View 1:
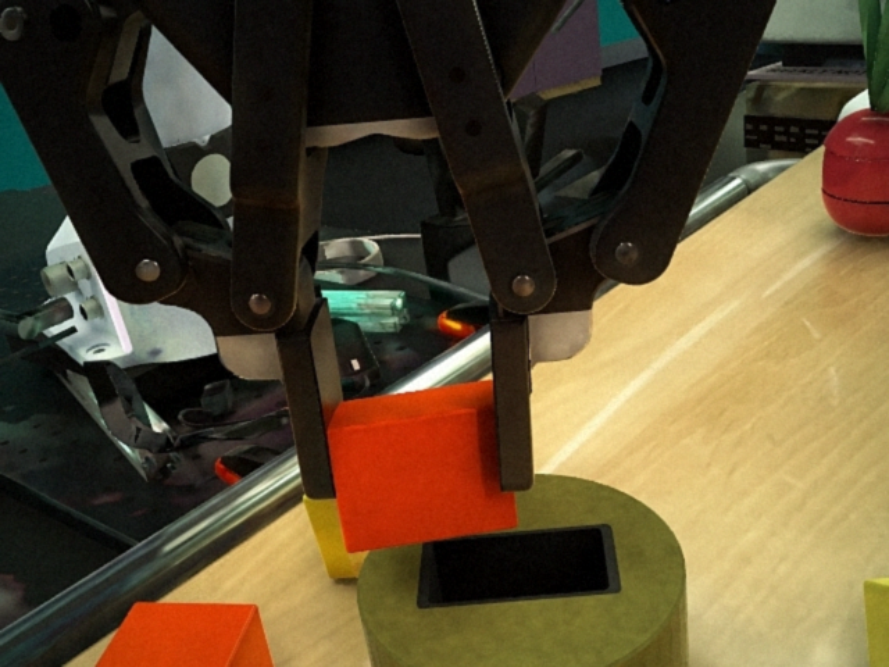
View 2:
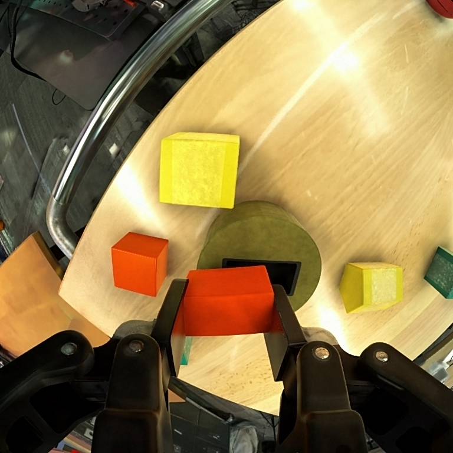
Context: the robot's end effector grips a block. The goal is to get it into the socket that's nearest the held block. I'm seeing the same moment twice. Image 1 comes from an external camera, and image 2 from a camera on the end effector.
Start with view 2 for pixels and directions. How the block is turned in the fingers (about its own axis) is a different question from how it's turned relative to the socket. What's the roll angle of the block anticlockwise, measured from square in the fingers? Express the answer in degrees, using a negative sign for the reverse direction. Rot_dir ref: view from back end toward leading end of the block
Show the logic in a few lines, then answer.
Across its leading end, its midline runs from (191,285) to (265,280)
Square in the fingers, that would run from (191,280) to (264,285)
So it's rolled about 9° anticlockwise
So: 9

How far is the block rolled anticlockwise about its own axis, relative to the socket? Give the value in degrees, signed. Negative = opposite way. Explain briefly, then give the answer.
Across its leading end, its midline runs from (191,285) to (265,280)
Matched to the socket, that would run from (191,281) to (265,285)
So it's rolled about 8° anticlockwise
So: 8

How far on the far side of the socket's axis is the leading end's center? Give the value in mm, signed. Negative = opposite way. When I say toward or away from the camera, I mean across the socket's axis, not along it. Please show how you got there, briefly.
View 2: leading end at (228,283), socket at (260,278)
View 1: leading end at (430,518), socket at (517,564)
Let g be the gap along the axis, d the offset away from view 2's camera, and s the offset to the right in view 2
s ≈ -17.1 mm
In view 2 it looks -0.4 mm out along the axis: 0.55 g + 0.83 d + 0.1 s = -0.4
In view 1 it looks 11.8 mm out along the axis: 0.78 g - 0.62 d + 0.06 s = 11.8
Solving: g = 11.6 mm, d = -6.1 mm
So: -6.1

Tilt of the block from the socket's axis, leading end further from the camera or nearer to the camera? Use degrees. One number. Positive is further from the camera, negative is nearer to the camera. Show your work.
Leading end at (228,283)
20 mm back along its center line: (227,308)
If it were straight, that would be at (226,310)
The difference has a component of 1.8 px nearer to the camera
At about 1.78 px/mm, that's 1.8 / 1.78 = 1.0 mm
Its back end leans asin(1.0 / 20) = 3° that way, so its leading end points further from the camera
So: 3
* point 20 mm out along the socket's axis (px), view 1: (507,488)
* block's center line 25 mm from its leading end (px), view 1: (415,417)
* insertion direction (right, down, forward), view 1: [0.13, 0.90, 0.42]
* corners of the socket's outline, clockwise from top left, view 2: (226,260), (297,263), (290,294), (224,292)
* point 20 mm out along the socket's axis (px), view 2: (264,301)
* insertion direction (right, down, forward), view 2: [0.04, -0.33, 0.94]
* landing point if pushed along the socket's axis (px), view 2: (228,271)
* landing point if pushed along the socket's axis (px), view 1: (437,560)

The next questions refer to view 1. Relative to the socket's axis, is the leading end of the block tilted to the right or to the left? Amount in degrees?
left, 1°
